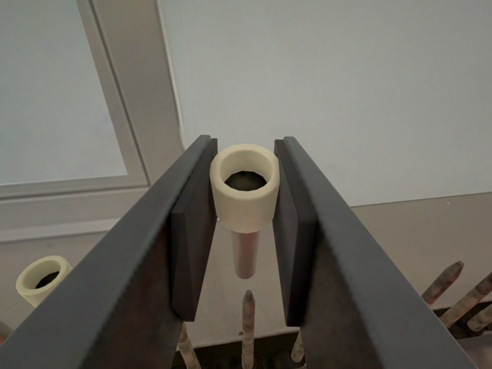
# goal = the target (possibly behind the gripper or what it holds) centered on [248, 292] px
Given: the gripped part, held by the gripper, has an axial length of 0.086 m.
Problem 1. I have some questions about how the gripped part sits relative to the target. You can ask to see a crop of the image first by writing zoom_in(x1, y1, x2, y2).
zoom_in(190, 220, 290, 320)
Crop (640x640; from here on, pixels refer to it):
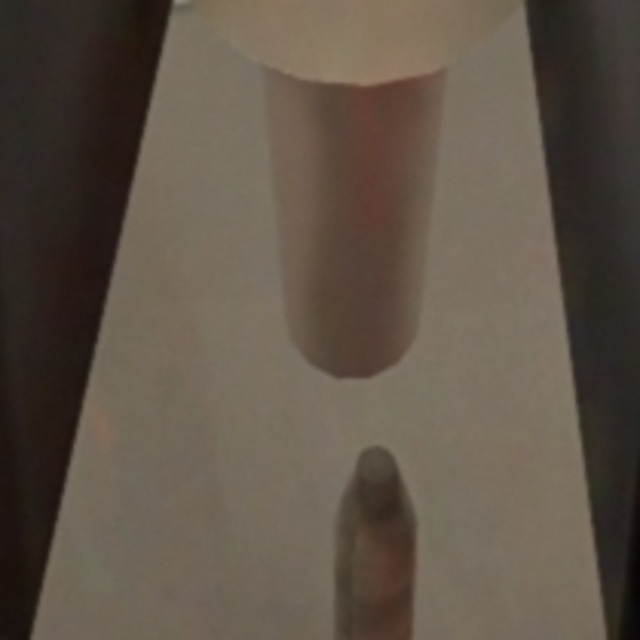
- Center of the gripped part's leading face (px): [352, 309]
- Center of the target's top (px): [376, 464]
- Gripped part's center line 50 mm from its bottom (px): [355, 43]
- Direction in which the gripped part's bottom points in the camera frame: [-0.01, 0.60, 0.80]
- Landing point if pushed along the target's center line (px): [352, 484]
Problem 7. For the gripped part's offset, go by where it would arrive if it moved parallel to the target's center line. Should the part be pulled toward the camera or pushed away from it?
pushed
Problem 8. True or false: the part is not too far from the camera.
True
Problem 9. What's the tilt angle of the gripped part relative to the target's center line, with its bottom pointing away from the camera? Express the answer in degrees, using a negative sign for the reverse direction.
13.5
